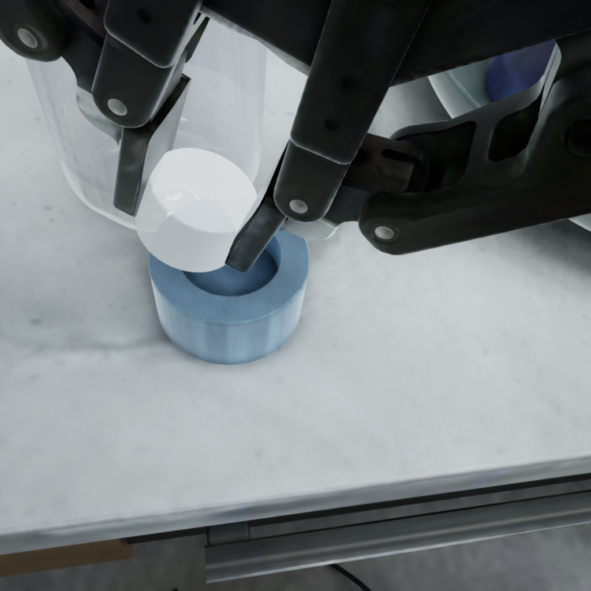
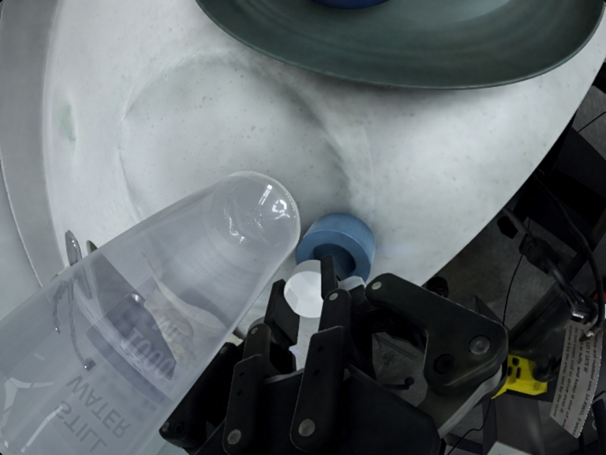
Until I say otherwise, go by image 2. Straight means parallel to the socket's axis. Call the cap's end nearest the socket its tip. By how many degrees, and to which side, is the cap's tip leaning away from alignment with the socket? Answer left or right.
5 degrees, left
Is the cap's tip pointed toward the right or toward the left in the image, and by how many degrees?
Toward the left, 5°
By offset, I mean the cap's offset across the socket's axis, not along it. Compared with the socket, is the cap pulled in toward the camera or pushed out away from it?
Pushed out
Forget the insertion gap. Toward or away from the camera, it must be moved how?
Toward the camera
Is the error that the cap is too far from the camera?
Yes
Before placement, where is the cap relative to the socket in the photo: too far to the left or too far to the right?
It's too far to the left.
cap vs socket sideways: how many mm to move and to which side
4.9 mm, right
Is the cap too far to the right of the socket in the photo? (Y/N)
N
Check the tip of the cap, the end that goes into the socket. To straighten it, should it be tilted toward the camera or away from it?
Toward the camera
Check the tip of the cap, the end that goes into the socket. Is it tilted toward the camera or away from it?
Away from it
